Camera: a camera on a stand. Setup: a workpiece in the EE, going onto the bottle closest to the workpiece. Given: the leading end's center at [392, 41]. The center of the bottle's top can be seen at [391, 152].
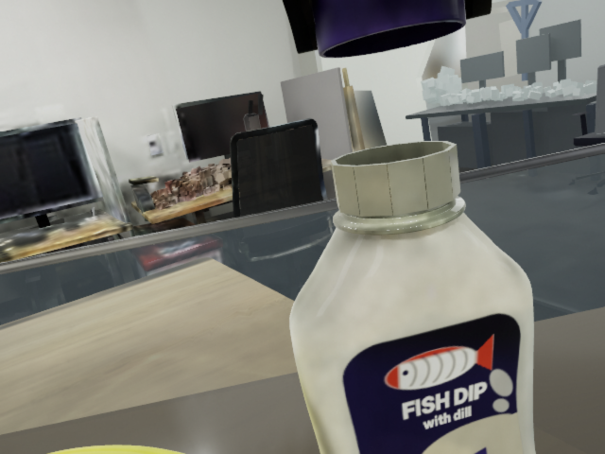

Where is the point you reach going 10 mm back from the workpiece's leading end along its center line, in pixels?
[386, 3]
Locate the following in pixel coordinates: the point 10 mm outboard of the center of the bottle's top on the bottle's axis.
[387, 118]
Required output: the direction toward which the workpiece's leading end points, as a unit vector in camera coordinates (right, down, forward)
[0.17, 0.97, 0.18]
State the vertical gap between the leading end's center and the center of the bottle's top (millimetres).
30 mm
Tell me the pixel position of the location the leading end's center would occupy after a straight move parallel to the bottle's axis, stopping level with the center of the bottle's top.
[404, 150]
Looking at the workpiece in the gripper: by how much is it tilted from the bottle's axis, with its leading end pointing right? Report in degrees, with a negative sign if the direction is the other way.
1
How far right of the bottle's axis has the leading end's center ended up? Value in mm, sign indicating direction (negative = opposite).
4
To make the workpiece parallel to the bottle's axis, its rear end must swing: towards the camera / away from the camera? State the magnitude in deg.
towards, 5°
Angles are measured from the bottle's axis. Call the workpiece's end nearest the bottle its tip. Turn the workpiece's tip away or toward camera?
away
